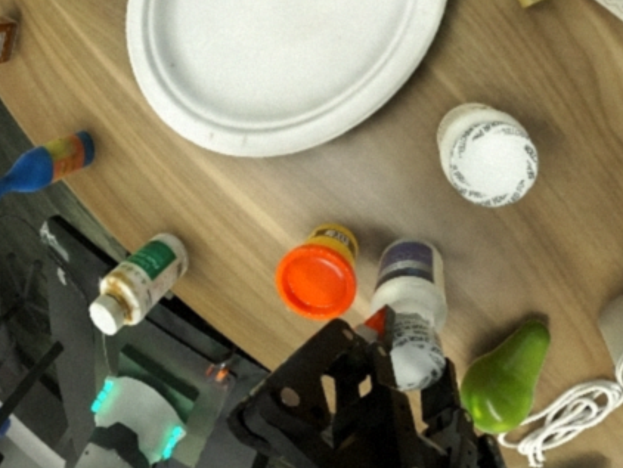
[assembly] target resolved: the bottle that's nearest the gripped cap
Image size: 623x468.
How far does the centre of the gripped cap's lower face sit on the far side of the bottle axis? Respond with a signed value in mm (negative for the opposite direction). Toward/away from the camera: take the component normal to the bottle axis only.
+5
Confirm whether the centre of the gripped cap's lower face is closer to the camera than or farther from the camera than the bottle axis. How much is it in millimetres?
5 mm farther
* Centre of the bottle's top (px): (407, 335)
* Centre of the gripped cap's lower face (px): (407, 345)
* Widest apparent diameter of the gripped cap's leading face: 69 px
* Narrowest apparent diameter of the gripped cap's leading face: 52 px
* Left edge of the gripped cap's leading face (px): (372, 343)
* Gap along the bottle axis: 3 mm
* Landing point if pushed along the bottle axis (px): (407, 342)
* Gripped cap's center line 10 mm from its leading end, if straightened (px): (406, 357)
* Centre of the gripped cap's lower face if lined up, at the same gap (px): (407, 338)
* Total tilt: 1°
